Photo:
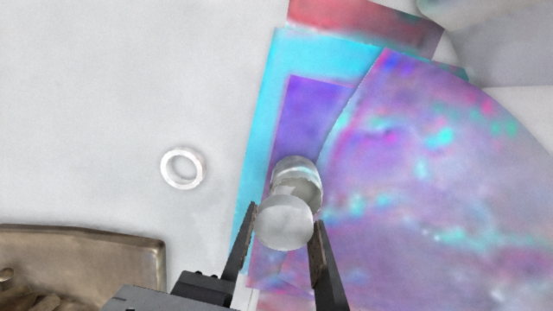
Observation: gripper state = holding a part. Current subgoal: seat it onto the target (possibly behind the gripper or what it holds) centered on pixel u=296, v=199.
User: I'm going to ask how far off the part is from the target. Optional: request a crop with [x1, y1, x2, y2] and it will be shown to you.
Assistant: [230, 160, 370, 300]
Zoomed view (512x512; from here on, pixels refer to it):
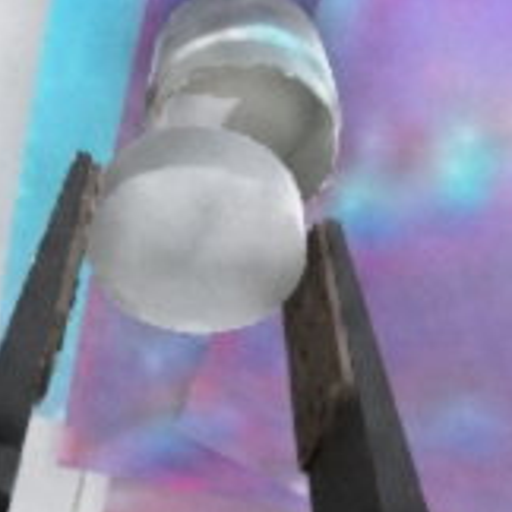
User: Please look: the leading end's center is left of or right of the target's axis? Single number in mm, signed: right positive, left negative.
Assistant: -11.1
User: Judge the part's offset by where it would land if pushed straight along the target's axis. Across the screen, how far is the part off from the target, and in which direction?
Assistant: 11.1 mm to the left
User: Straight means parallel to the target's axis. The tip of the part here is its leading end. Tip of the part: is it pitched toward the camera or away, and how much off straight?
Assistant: Toward, 8°
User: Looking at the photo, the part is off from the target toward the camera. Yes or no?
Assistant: No
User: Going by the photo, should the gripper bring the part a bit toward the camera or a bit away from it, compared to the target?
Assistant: A bit toward the camera, 13.4 mm.
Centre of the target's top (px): (242, 146)
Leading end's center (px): (196, 208)
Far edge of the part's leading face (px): (198, 284)
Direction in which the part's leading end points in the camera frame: [0.07, -0.44, 0.90]
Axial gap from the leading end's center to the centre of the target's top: 6.1 mm
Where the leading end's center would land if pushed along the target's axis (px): (197, 194)
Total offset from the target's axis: 17.4 mm
